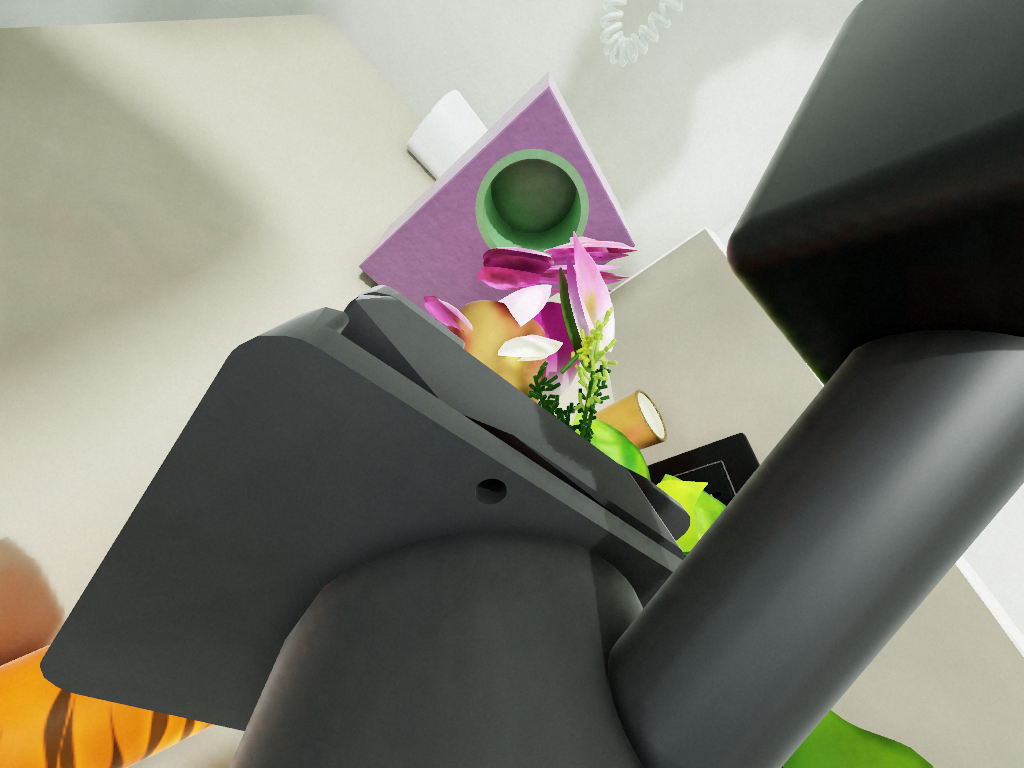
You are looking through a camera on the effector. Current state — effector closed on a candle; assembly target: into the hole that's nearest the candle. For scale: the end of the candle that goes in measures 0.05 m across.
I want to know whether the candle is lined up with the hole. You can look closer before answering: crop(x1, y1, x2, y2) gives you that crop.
crop(290, 50, 660, 420)
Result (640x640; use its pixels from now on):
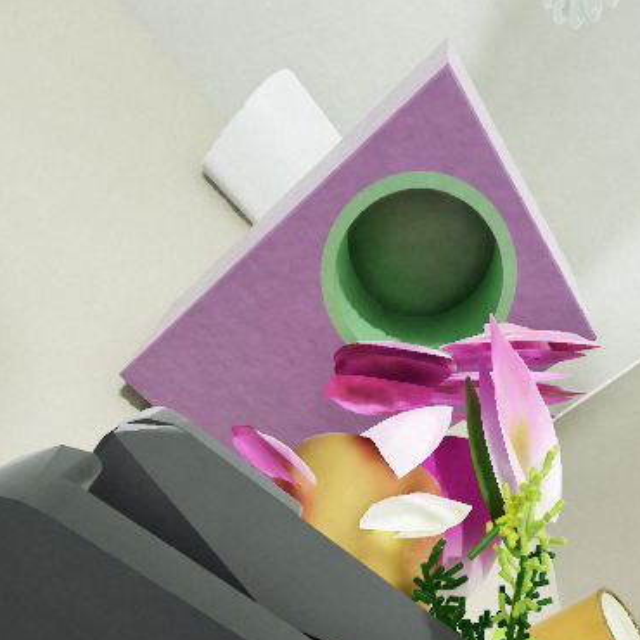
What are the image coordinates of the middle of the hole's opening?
(417, 285)
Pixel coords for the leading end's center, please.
(368, 498)
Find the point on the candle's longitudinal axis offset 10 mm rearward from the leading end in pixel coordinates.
(355, 527)
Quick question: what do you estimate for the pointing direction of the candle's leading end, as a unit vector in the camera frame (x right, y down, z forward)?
[0.32, -0.78, 0.53]
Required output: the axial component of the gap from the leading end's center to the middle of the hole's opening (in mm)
66
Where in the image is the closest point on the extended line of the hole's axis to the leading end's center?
(408, 398)
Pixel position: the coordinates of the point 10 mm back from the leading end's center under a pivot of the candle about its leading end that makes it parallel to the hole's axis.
(364, 524)
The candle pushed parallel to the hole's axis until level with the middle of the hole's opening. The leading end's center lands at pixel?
(385, 375)
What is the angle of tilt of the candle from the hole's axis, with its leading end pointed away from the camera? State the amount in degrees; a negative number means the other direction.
-11
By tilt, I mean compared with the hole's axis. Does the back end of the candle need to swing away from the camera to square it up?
No
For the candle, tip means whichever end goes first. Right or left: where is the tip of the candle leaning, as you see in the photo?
right
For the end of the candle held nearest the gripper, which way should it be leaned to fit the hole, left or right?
right
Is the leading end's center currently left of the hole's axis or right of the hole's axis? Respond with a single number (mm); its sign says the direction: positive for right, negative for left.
-7
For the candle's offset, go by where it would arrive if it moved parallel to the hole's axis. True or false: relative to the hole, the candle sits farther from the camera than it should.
True
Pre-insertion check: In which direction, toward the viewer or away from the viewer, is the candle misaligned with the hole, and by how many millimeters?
Away from the viewer, 30 mm
